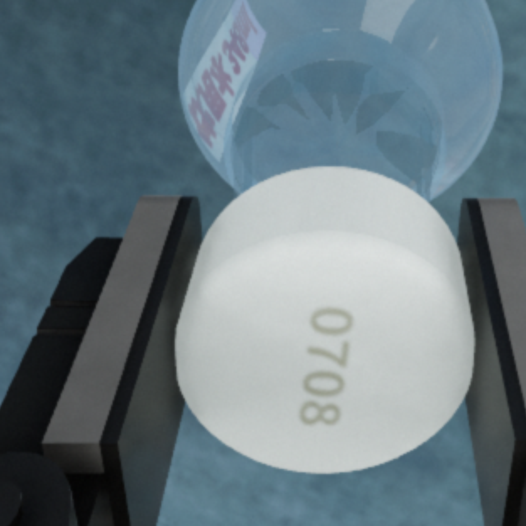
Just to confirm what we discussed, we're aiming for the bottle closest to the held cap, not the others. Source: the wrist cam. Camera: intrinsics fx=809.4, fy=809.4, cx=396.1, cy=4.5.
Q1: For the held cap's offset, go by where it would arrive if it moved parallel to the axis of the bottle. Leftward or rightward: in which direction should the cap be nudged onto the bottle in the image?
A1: Leftward
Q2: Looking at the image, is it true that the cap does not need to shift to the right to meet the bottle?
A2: Yes
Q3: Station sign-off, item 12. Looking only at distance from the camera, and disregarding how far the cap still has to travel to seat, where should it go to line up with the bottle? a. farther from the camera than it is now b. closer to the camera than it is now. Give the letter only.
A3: b
